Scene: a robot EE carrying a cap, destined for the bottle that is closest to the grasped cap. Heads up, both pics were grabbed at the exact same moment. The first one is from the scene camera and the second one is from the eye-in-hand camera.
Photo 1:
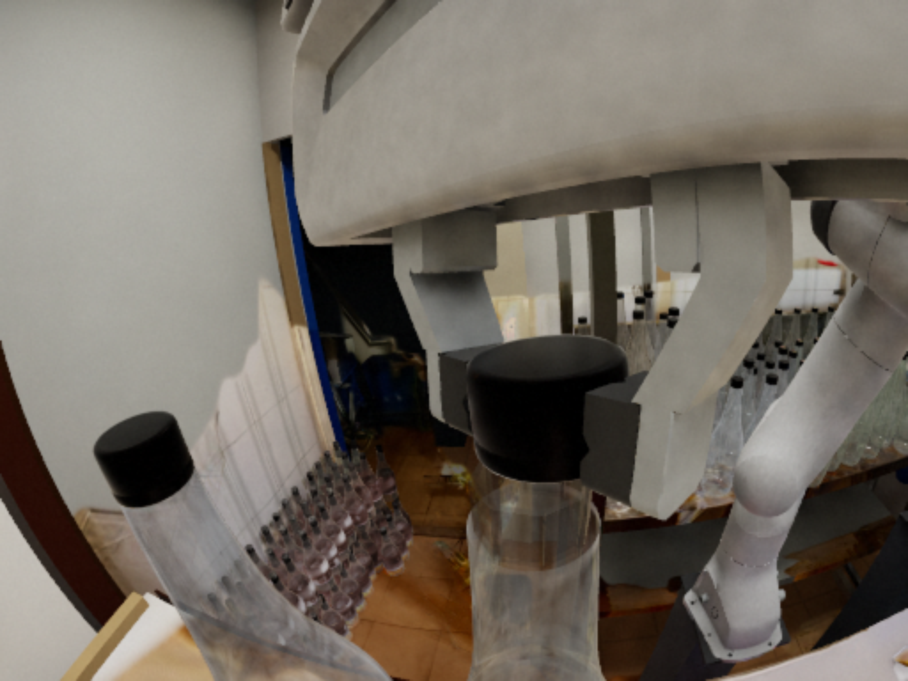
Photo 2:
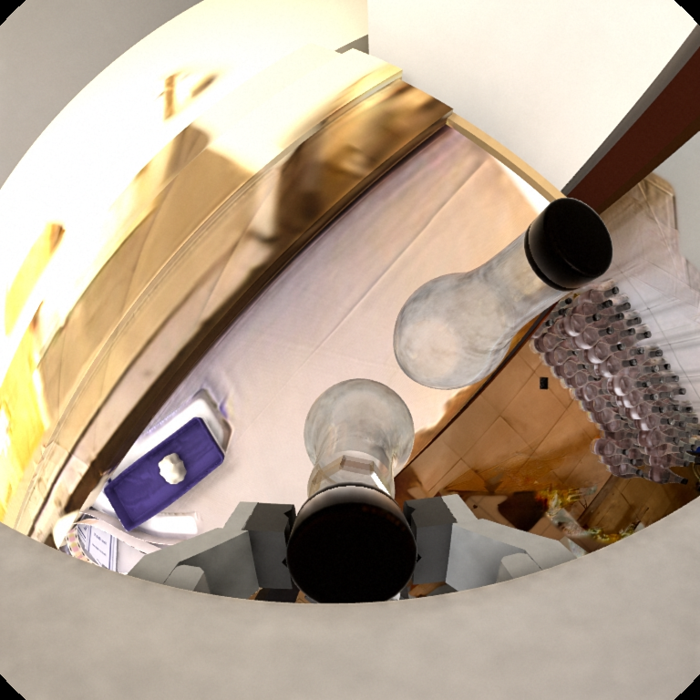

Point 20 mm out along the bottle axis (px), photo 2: (342, 535)
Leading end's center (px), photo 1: (551, 440)
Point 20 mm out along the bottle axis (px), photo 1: (528, 378)
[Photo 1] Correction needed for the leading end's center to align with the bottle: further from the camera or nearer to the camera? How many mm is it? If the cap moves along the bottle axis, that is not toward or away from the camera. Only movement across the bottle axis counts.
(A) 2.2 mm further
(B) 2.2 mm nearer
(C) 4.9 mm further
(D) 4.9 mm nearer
D
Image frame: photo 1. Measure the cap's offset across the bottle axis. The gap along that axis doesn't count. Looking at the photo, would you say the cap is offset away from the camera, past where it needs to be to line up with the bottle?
Yes
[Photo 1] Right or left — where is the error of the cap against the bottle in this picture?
Right
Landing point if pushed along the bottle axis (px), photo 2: (351, 525)
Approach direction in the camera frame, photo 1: [0.11, 0.95, 0.31]
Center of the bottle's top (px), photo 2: (348, 505)
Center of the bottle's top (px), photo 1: (532, 474)
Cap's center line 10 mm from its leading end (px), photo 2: (351, 548)
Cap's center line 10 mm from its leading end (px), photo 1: (548, 393)
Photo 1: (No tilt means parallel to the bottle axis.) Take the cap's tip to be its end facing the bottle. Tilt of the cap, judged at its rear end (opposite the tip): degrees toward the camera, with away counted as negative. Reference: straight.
-4°
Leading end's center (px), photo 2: (350, 532)
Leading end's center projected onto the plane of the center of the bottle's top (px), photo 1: (551, 459)
